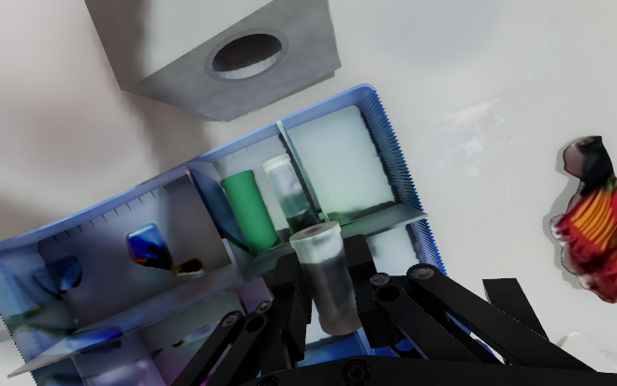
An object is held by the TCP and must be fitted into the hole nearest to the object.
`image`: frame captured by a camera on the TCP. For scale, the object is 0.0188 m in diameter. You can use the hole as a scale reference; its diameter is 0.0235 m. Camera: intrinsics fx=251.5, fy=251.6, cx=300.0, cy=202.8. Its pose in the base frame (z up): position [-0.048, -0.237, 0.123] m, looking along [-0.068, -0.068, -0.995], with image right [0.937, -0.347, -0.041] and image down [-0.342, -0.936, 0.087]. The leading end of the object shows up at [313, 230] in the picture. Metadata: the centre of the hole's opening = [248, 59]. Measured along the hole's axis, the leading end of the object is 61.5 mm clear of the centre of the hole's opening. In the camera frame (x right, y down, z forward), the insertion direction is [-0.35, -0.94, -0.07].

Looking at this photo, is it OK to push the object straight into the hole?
Not yet. Shift the object 6 mm to the near side. Then slide it straight in.
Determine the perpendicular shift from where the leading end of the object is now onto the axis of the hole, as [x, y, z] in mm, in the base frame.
[-0.3, 0.0, 5.6]
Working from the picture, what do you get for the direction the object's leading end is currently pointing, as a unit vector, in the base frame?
[0.01, 1.00, 0.00]
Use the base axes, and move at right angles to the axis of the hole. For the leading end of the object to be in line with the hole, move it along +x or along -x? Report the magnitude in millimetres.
0 mm
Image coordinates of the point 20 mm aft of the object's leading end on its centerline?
[331, 280]
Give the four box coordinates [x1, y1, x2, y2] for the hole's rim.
[211, 33, 282, 79]
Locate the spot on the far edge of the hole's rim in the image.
[254, 75]
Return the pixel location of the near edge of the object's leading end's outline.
[315, 235]
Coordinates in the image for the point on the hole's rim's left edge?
[214, 71]
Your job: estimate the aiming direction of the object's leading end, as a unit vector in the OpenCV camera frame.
[-0.34, -0.94, -0.07]
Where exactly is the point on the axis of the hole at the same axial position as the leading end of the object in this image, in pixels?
[312, 233]
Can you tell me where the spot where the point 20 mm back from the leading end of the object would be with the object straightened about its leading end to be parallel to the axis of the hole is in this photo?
[331, 280]
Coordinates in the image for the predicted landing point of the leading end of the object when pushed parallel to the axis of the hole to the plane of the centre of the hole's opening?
[252, 66]
